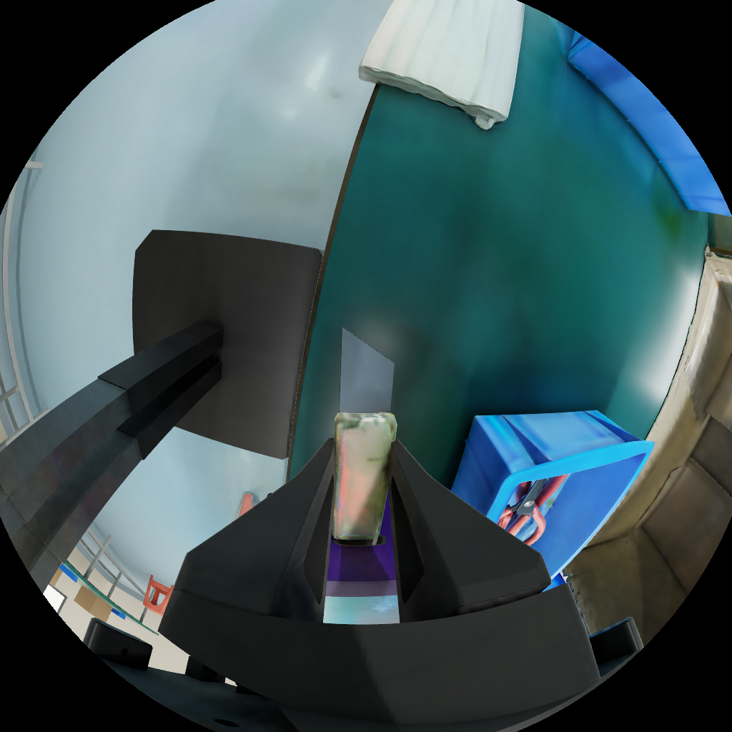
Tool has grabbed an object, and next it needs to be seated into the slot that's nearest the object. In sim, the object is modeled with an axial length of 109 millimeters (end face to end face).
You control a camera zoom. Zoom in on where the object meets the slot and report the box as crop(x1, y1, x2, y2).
crop(280, 400, 450, 570)
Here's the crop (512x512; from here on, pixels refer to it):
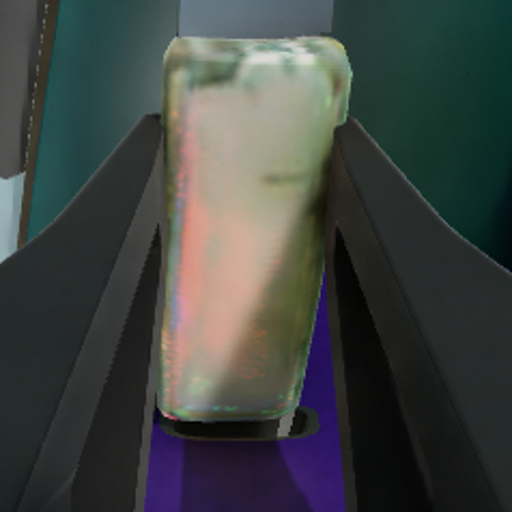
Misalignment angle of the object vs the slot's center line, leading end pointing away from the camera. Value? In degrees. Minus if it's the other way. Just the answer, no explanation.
-1.2
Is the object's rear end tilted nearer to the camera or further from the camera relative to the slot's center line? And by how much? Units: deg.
Further, 1.2°
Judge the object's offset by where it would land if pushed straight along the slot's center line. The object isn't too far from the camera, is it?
No, it isn't.
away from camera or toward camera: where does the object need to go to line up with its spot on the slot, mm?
away from camera, 1.8 mm
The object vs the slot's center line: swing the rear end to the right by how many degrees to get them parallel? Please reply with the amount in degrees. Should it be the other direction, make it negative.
1.7
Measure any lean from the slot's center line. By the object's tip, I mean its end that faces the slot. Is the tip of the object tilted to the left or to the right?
The tip is tilted to the right.
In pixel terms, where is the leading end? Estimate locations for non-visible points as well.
[226, 410]
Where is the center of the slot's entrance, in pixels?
[240, 422]
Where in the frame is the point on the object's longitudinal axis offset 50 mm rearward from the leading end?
[243, 210]
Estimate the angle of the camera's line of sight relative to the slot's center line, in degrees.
32.1°
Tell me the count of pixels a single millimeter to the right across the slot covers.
5.5
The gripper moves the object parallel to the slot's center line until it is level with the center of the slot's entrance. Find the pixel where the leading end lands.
[224, 427]
